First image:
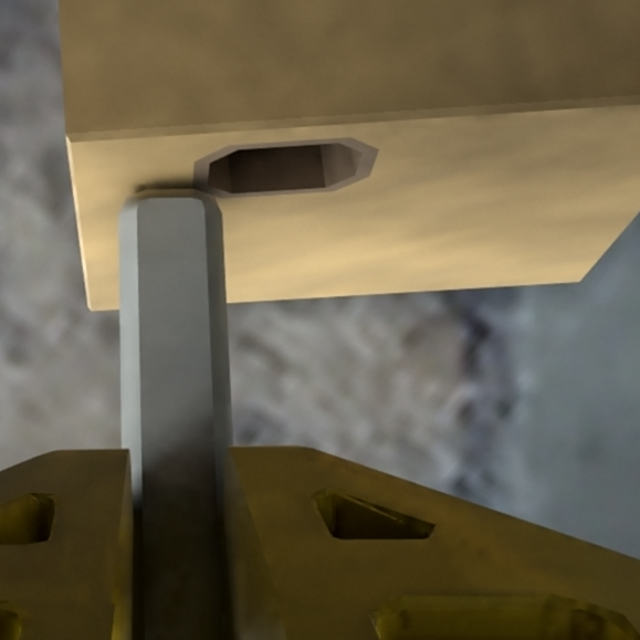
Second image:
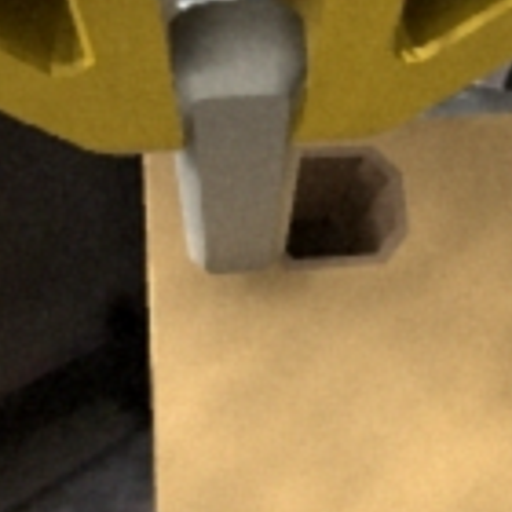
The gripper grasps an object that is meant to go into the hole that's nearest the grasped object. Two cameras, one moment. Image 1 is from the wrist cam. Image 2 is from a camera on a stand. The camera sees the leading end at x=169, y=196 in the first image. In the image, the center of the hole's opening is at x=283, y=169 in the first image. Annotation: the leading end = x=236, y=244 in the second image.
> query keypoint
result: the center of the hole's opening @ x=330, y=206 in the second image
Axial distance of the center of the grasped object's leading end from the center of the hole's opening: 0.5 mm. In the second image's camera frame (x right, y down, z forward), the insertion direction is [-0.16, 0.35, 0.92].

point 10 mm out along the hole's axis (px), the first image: x=300, y=308
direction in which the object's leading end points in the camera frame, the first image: [0.02, -0.88, 0.47]
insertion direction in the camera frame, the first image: [-0.04, -0.91, 0.41]
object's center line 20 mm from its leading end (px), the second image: x=236, y=151
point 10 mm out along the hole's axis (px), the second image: x=351, y=170
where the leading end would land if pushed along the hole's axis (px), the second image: x=235, y=245
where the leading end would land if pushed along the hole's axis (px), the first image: x=168, y=190
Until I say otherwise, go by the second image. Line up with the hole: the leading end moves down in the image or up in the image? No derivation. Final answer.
up
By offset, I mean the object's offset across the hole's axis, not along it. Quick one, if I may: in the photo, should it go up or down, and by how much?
Up, 4 mm
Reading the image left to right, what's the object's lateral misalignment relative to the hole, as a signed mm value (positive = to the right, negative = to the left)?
-8 mm
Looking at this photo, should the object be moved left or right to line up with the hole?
It should be moved right.
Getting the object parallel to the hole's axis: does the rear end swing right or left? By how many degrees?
3° right
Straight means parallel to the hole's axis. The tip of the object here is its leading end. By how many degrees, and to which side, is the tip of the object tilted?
3° to the right
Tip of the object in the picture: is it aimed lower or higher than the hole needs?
lower
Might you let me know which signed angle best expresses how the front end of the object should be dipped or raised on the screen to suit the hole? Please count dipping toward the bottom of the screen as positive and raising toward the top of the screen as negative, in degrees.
-3°
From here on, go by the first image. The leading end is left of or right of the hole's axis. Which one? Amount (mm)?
8 mm left
